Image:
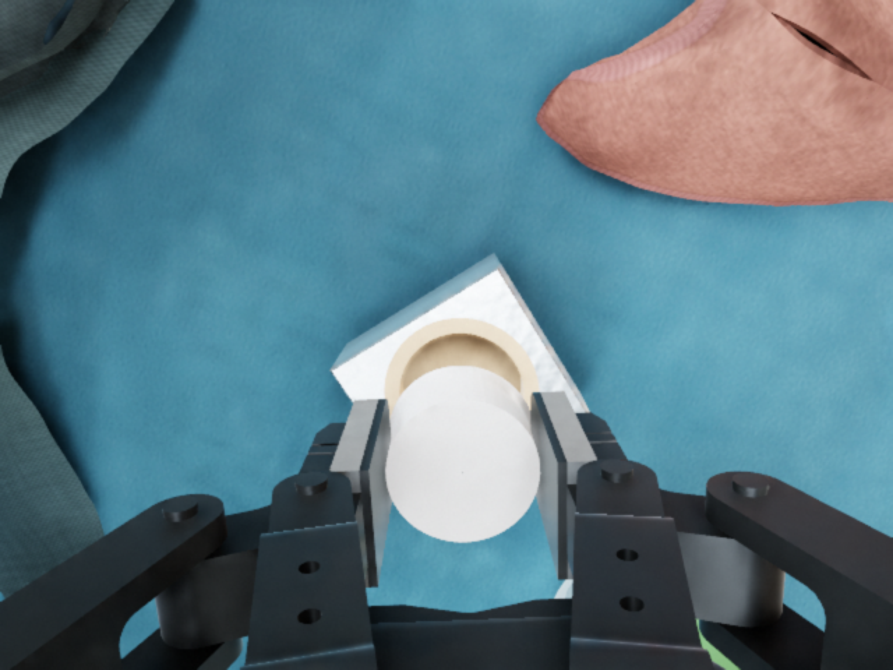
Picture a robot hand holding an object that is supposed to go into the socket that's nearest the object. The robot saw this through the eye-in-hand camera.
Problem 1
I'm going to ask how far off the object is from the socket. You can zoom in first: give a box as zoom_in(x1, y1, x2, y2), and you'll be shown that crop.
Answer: zoom_in(300, 210, 590, 500)
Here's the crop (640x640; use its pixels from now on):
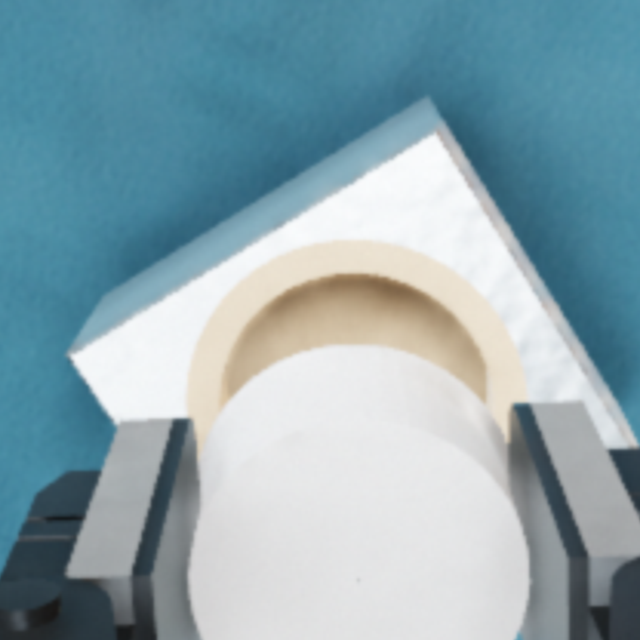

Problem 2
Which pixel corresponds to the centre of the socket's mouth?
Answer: (356, 408)

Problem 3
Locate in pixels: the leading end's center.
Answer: (357, 502)

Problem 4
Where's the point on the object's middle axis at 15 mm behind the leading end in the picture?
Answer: (358, 564)

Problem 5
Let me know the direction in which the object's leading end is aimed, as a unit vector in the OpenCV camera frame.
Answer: [0.01, -0.24, 0.97]

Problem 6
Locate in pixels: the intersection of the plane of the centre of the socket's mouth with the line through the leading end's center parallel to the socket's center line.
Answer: (359, 393)

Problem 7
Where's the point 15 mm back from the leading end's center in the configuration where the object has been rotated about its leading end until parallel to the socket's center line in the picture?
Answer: (355, 563)

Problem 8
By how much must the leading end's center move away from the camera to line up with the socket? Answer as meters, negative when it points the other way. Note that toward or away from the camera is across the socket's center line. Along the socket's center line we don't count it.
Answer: 0.0019

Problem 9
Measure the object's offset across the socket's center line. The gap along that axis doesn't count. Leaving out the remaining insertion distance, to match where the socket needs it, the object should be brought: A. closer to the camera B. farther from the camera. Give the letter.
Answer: B

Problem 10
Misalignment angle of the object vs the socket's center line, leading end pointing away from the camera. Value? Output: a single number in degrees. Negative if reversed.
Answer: 0

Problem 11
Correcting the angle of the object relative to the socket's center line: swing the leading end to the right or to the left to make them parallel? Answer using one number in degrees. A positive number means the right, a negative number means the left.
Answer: 1
